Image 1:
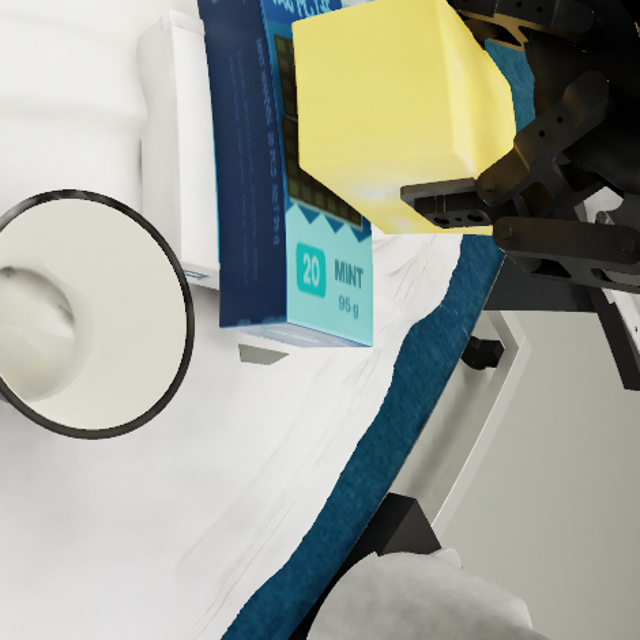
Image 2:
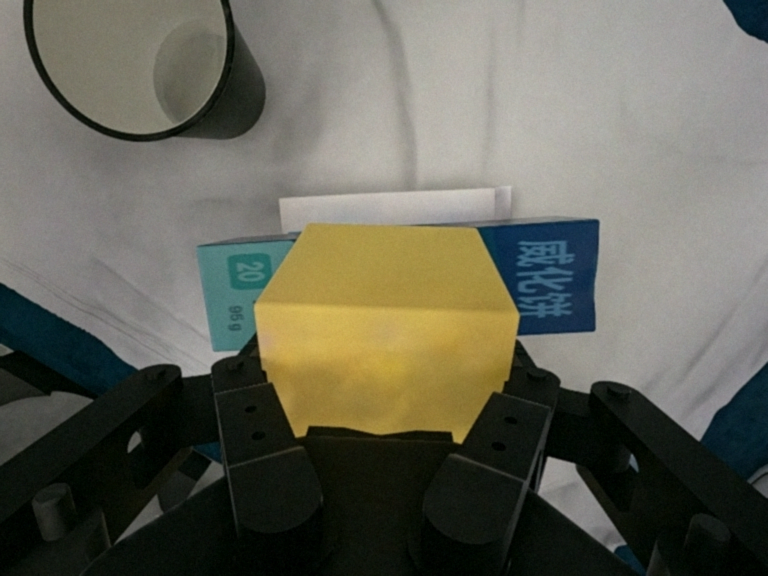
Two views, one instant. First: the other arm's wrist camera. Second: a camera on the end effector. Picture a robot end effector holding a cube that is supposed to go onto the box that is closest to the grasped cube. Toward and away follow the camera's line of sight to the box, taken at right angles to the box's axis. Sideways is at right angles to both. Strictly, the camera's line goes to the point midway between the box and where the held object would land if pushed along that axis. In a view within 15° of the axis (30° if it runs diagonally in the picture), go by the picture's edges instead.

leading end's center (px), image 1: [343, 130]
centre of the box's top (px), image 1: [323, 127]
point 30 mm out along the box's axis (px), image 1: [368, 111]
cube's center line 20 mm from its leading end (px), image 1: [381, 124]
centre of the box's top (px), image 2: [396, 289]
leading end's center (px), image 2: [389, 299]
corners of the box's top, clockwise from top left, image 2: [194, 245], [601, 218], [597, 333], [211, 353]
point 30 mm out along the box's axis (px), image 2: [395, 305]
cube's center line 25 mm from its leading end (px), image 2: [387, 329]
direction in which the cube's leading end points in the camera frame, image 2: [0.03, -0.44, 0.90]
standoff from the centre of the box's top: 10.7 mm
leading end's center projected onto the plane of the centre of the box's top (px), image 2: [389, 294]
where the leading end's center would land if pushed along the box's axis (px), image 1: [327, 135]
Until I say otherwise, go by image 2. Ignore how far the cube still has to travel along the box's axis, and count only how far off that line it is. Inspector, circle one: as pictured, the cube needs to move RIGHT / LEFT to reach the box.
Right
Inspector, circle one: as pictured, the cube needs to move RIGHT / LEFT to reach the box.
Right
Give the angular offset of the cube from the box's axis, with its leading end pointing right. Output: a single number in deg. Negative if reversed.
0
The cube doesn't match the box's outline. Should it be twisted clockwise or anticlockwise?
anticlockwise
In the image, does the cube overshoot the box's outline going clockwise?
Yes.
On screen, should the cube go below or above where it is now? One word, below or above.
above
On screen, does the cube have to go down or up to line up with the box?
Up
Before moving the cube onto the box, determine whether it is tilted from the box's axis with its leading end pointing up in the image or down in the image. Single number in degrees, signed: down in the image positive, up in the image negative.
-15
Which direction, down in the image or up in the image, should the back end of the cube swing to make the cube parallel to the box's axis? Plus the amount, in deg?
15 degrees up
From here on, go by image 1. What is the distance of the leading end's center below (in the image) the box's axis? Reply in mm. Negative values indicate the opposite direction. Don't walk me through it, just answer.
3.8
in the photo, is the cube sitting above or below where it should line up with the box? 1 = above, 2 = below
2
